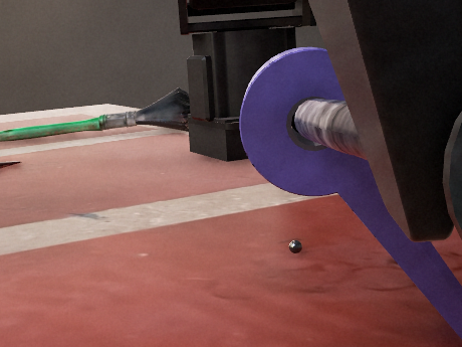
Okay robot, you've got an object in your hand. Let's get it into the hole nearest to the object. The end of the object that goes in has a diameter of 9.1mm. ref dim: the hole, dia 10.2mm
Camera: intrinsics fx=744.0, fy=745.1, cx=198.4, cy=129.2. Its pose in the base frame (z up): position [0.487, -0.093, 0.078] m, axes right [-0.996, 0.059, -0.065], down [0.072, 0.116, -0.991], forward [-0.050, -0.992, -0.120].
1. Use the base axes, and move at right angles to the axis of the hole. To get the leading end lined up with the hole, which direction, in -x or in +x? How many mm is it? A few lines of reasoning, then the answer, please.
Move right ≈ 0.3 mm, along [-0.99, 0.14, -0.07]
Move down in the image ≈ 1.6 mm, along [0.06, -0.01, -1.00]
x: 0.3 × -0.99 + 1.6 × 0.06 = -0.2 mm
=> -x, 0.2 mm

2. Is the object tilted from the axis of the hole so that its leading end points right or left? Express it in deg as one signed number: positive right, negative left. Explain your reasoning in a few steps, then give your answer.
Leading end at (314, 119)
50 mm back along its center line: (371, 131)
If it were straight, that would be at (335, 154)
The difference has a component of 35.4 px right
At about 6.47 px/mm, that's 35.4 / 6.47 = 5.5 mm
Its rear end leans asin(5.5 / 50) = 6° that way, so its leading end points left
=> -6

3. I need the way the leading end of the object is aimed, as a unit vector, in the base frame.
[-0.03, -1.00, -0.07]

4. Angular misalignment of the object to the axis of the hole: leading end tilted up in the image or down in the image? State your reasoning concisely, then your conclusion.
Leading end at (314, 119)
50 mm back along its center line: (371, 131)
If it were straight, that would be at (335, 154)
The difference has a component of 23.0 px up in the image
At about 6.33 px/mm, that's 23.0 / 6.33 = 3.6 mm
Its rear end leans asin(3.6 / 50) = 4° that way, so its leading end points down in the image
=> Down
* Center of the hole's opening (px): (313, 123)
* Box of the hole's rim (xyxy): [291, 101, 336, 145]
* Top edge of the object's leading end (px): (314, 98)
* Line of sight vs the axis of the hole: 8 degrees
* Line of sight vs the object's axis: 10 degrees
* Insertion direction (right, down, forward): [0.09, -0.12, 0.99]
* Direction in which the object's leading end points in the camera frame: [-0.02, -0.05, 1.00]

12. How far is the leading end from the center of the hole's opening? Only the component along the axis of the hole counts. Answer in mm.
Hard to tell from nearly end-on: about 0 to 17 mm. A look from the side would help.
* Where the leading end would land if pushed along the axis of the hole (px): (312, 116)
